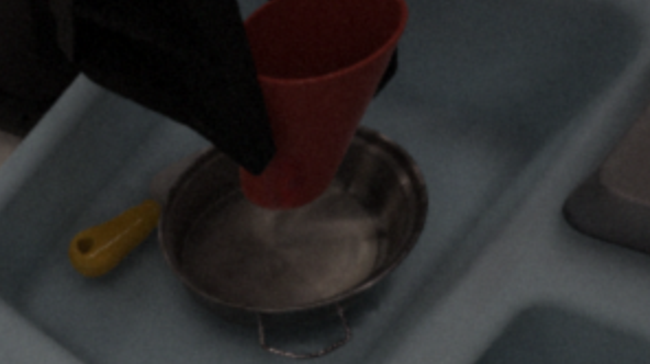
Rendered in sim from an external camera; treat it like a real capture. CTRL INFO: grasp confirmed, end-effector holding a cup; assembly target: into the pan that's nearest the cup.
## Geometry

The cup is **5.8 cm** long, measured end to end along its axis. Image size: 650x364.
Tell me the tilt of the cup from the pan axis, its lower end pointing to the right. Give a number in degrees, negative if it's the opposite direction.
-1
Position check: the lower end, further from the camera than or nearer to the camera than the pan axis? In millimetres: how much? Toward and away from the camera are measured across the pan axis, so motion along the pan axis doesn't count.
Nearer, 1.7 mm
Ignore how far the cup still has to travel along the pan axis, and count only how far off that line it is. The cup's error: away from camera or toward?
Toward the camera.
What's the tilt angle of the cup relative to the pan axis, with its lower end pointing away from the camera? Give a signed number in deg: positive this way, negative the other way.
-3
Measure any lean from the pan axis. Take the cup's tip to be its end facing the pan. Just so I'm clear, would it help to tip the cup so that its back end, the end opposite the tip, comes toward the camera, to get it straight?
Yes
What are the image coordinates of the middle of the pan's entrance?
(277, 209)
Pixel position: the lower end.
(284, 179)
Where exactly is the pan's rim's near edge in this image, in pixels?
(261, 307)
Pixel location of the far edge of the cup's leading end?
(289, 149)
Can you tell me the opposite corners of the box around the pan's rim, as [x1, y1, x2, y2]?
[163, 122, 419, 307]
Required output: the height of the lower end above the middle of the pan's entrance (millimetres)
20.8 mm
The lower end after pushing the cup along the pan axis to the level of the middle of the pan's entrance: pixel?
(279, 213)
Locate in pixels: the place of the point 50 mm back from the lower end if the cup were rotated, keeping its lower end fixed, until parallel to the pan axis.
(303, 63)
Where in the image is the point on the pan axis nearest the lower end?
(282, 176)
